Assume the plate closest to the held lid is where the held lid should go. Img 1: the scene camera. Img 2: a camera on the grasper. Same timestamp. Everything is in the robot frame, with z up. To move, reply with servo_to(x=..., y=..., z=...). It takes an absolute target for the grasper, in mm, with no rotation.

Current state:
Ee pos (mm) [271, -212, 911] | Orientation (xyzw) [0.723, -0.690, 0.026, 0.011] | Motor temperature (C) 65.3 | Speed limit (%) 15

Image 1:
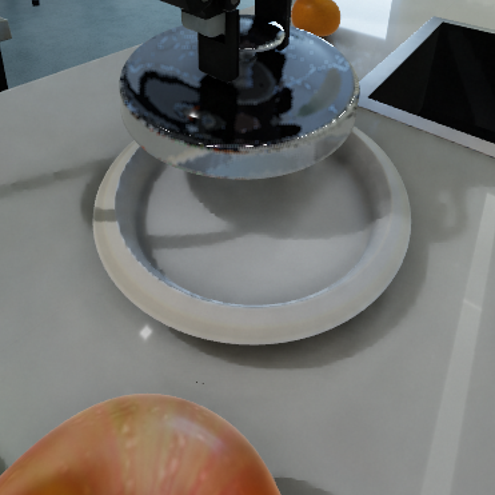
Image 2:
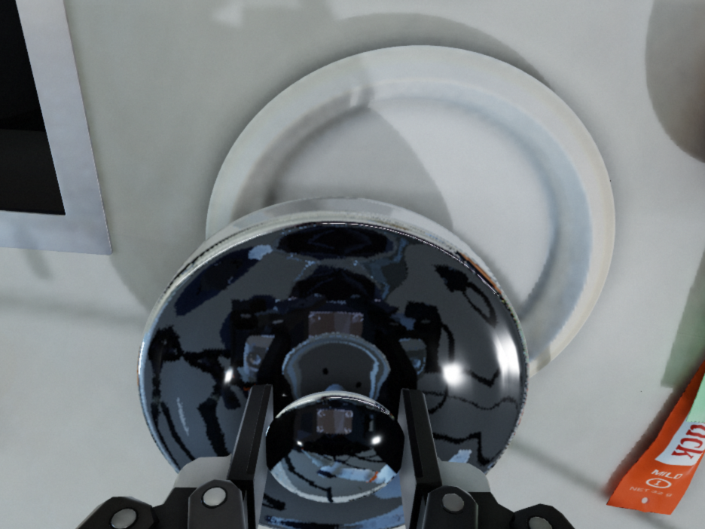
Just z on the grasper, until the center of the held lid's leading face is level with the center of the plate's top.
servo_to(x=271, y=-212, z=885)
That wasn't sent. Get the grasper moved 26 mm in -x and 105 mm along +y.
servo_to(x=245, y=-107, z=911)
